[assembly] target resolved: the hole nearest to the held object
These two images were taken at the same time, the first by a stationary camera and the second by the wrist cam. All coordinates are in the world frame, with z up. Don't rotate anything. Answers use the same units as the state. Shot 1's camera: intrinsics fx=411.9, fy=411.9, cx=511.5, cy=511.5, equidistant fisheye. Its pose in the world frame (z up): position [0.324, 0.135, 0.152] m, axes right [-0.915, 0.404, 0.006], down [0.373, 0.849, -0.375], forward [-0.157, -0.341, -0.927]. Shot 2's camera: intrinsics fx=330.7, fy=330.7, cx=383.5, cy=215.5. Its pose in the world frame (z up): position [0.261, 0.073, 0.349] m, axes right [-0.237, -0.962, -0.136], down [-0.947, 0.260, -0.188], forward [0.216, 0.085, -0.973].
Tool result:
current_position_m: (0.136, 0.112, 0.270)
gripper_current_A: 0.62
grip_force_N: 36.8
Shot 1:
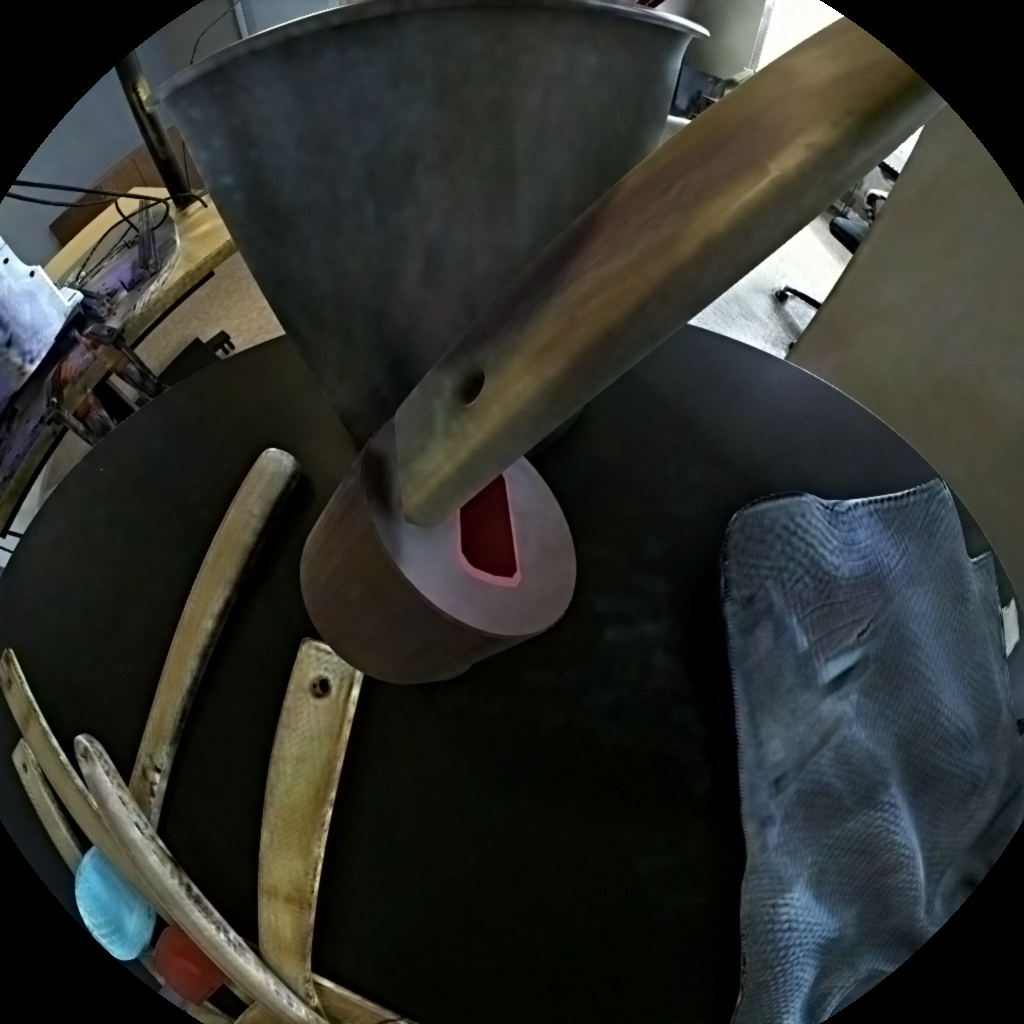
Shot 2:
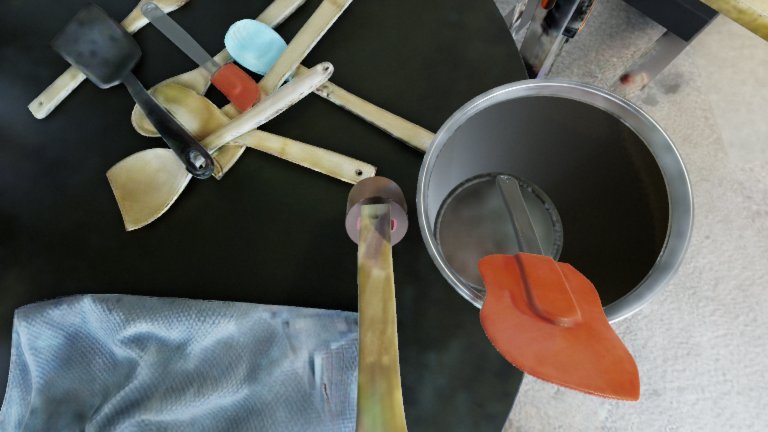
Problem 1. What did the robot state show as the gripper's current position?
(0.136, 0.112, 0.270)

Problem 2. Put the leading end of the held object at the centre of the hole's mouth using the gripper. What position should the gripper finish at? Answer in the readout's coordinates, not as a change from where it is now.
(0.125, 0.117, 0.253)
